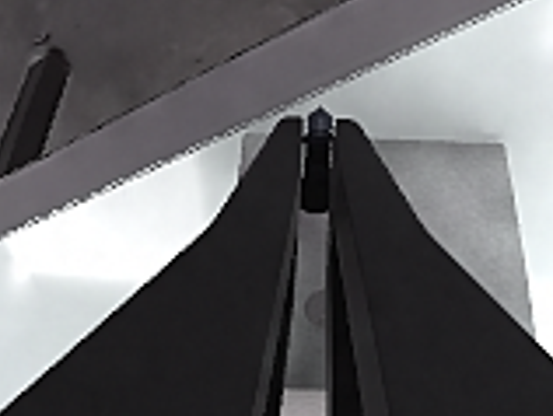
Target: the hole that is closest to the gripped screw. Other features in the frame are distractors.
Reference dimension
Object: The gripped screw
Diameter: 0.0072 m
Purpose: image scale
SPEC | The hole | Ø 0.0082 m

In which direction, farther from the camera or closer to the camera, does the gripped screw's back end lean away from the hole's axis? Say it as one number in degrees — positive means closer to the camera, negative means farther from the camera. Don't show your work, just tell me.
1
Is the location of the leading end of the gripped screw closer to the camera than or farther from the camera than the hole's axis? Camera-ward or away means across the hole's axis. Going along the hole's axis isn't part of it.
Farther
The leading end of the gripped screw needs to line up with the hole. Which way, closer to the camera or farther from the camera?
Closer
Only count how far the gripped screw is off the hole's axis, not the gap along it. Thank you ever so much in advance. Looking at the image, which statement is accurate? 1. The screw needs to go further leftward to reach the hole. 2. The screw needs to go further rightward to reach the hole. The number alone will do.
2
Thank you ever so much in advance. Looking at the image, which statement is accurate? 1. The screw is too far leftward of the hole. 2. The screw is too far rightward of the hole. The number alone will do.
1
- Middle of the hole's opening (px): (326, 308)
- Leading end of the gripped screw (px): (314, 194)
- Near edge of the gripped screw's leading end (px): (312, 214)
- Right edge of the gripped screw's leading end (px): (338, 196)
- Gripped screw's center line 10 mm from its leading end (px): (317, 150)
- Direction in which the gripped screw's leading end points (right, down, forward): [0.02, 0.68, 0.74]
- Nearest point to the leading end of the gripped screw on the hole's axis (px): (337, 211)
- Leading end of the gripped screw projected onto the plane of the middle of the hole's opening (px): (308, 294)
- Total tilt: 1°
